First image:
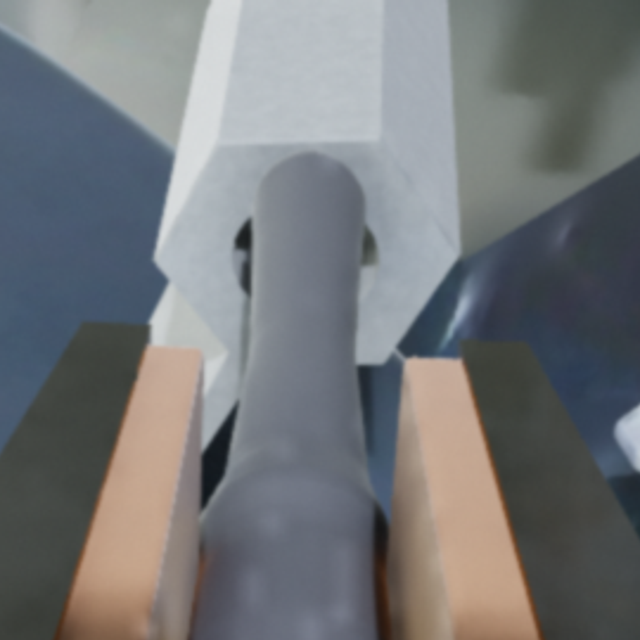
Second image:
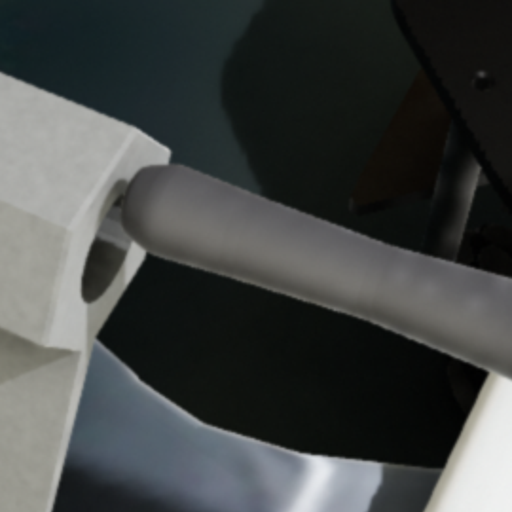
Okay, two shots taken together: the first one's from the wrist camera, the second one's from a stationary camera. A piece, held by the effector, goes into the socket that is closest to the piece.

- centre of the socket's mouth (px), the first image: (305,260)
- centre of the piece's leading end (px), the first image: (310,182)
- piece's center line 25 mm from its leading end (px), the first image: (303,342)
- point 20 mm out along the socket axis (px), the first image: (293,402)
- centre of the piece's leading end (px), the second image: (126,196)
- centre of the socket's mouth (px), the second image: (111,245)
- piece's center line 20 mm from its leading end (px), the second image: (312,260)
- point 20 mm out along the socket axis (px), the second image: (286,320)
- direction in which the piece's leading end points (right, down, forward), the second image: [-0.89, -0.32, 0.32]
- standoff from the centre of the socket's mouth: 2 mm
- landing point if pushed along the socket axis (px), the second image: (112,190)
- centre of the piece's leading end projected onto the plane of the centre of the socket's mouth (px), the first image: (311,172)
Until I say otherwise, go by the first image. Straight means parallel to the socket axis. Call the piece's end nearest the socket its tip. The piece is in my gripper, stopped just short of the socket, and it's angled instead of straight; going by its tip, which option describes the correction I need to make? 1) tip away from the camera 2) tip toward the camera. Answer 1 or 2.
2
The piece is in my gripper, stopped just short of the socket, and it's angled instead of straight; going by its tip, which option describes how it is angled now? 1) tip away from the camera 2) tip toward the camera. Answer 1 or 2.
1
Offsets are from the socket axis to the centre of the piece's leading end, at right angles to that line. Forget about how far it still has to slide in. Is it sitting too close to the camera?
Yes
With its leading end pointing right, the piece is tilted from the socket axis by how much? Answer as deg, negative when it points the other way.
-1
